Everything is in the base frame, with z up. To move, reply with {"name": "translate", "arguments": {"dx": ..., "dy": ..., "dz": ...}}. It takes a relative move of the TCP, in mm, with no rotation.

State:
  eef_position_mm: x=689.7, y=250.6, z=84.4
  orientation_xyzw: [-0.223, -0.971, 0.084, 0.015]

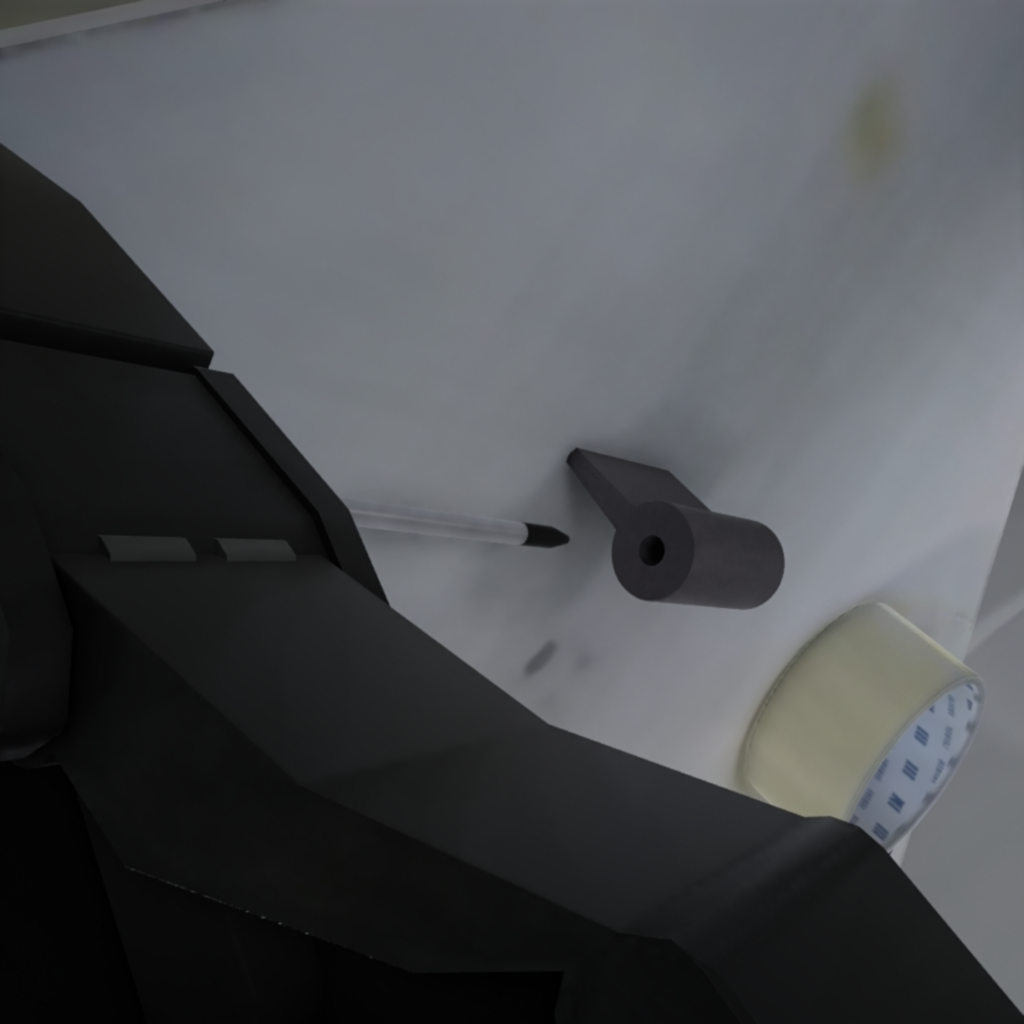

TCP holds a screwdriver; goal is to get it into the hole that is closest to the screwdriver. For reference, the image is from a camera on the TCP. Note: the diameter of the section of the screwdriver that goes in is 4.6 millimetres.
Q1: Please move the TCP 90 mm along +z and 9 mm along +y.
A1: {"name": "translate", "arguments": {"dx": 0.0, "dy": 9.0, "dz": 90.0}}
